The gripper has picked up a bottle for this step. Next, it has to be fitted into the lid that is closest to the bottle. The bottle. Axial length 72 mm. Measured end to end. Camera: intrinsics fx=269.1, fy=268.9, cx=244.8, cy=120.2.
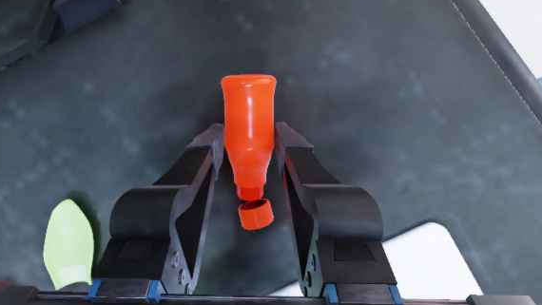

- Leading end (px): (250, 194)
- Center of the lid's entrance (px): (253, 204)
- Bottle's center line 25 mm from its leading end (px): (249, 155)
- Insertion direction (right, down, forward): [0.25, 0.97, -0.02]
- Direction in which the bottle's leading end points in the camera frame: [0.02, 0.97, 0.22]
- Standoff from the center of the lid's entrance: 7.8 mm
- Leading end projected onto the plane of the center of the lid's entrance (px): (253, 207)
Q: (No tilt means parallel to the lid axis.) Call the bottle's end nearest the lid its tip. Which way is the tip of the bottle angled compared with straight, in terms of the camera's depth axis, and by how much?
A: Away from the camera, 15.1°
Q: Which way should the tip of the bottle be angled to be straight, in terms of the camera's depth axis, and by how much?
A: Toward the camera, 15.1°
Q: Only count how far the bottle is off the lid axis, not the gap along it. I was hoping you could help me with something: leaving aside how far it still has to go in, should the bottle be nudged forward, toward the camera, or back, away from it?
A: back
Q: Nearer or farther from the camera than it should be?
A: nearer
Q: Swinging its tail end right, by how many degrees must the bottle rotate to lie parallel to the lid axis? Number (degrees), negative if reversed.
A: -12.4
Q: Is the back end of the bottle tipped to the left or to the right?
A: right
